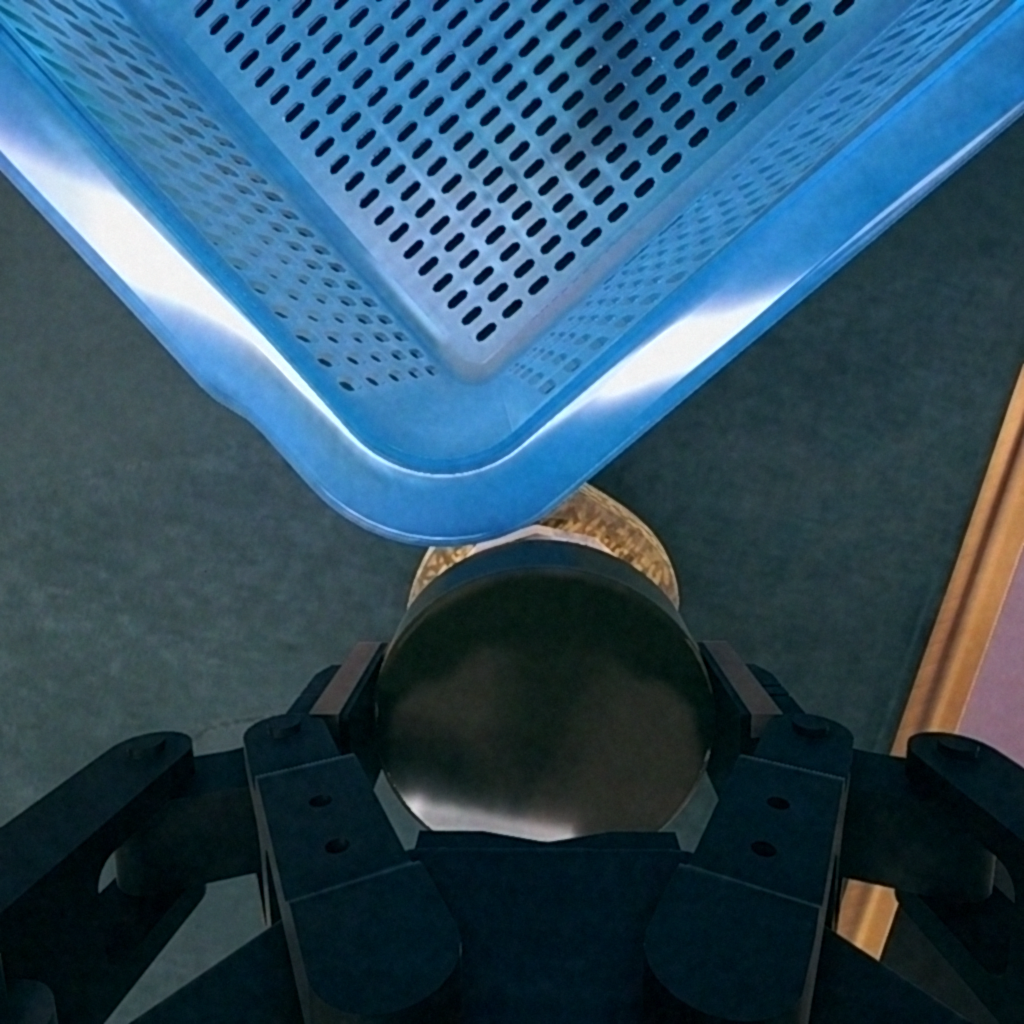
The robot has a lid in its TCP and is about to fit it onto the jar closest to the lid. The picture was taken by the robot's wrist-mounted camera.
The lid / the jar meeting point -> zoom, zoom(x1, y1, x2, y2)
zoom(350, 420, 850, 920)
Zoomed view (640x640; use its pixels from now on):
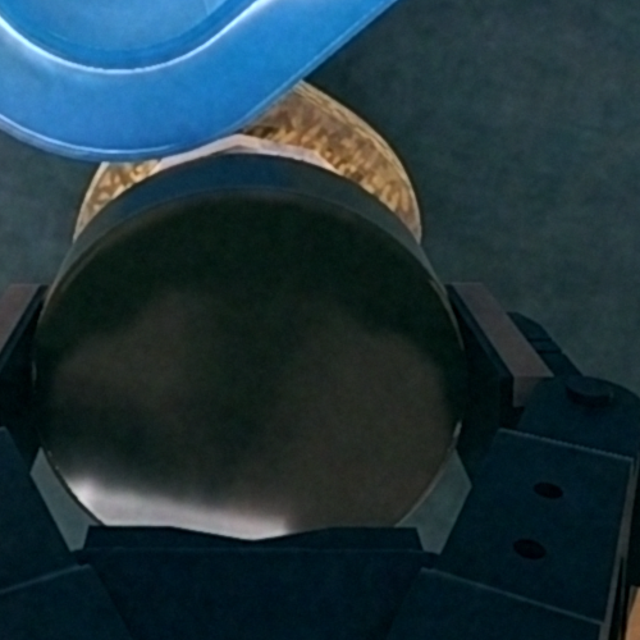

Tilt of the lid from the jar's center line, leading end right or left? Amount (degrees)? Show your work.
Leading end at (244, 336)
10 mm back along its center line: (245, 370)
If it were straight, that would be at (245, 360)
The difference has a component of 0.3 px right
At about 6.55 px/mm, that's 0.3 / 6.55 = 0.0 mm
Its rear end leans asin(0.0 / 10) = 0° that way
=> 0°

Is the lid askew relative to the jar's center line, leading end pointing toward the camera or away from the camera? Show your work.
Leading end at (244, 336)
10 mm back along its center line: (245, 370)
If it were straight, that would be at (245, 360)
The difference has a component of 10.3 px away from the camera
At about 6.29 px/mm, that's 10.3 / 6.29 = 1.6 mm
Its rear end leans asin(1.6 / 10) = 9° that way, so its leading end points toward the camera
=> Toward

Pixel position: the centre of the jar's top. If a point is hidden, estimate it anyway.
(246, 302)

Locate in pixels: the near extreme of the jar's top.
(242, 146)

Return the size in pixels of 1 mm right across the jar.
5.5

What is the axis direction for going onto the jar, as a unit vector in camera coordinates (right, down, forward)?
[0.04, -0.12, 0.99]

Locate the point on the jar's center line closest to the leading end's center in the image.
(246, 334)

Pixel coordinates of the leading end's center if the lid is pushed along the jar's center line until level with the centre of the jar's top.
(244, 305)
